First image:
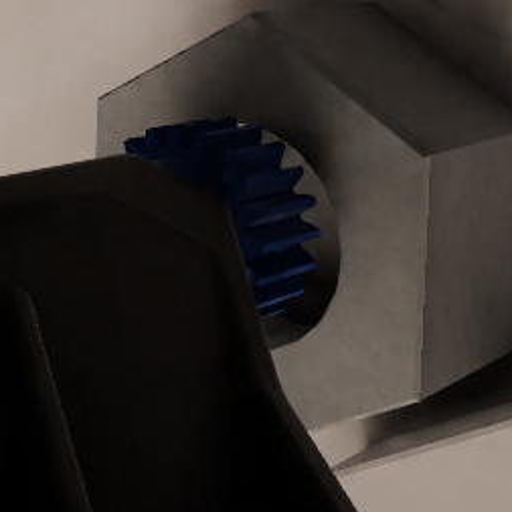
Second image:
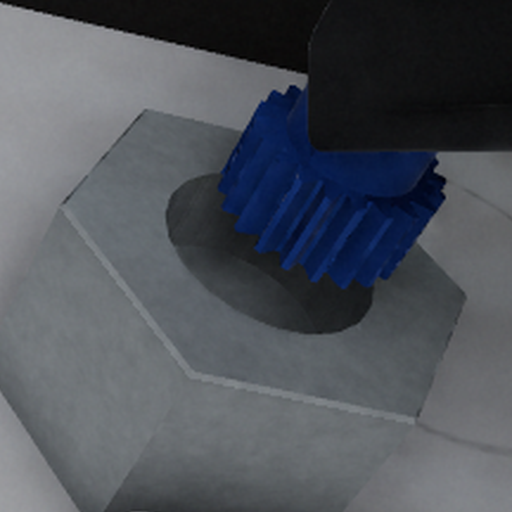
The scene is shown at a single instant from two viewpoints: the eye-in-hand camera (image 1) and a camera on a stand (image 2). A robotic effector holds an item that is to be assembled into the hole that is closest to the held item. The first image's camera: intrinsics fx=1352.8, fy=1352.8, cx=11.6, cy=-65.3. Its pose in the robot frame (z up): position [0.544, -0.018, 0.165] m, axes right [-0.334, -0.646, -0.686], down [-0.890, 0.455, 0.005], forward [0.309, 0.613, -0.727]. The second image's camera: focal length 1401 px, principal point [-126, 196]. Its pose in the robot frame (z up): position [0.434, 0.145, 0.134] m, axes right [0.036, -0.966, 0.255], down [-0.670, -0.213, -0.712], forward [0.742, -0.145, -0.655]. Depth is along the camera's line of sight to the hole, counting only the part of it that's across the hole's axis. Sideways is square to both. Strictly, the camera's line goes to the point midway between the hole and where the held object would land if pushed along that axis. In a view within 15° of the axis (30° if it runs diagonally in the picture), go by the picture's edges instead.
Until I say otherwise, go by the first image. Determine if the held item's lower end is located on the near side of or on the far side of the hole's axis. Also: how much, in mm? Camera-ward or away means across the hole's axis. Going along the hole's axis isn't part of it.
near side, 3 mm

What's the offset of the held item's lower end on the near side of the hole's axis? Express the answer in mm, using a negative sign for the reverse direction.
3

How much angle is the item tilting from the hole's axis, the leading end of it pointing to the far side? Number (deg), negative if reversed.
0

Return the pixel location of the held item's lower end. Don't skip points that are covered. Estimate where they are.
[232, 217]

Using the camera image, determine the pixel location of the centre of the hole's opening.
[240, 236]

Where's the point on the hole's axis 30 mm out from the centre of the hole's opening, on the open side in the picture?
[67, 287]

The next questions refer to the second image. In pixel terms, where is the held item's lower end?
[308, 218]

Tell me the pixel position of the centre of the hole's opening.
[269, 249]

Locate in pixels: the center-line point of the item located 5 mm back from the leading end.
[328, 186]

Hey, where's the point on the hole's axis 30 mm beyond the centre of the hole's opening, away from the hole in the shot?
[398, 47]

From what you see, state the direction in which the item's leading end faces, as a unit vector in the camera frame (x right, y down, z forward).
[-0.25, 0.72, 0.64]

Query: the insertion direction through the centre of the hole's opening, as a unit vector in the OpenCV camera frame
[-0.25, 0.71, 0.65]

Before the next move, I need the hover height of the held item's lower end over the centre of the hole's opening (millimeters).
4 mm

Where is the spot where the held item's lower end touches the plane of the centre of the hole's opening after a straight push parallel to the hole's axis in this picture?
[291, 244]

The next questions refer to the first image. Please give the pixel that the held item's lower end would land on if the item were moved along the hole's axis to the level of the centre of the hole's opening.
[254, 211]

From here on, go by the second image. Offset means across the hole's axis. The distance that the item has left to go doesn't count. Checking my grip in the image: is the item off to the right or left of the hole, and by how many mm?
Right, 2 mm
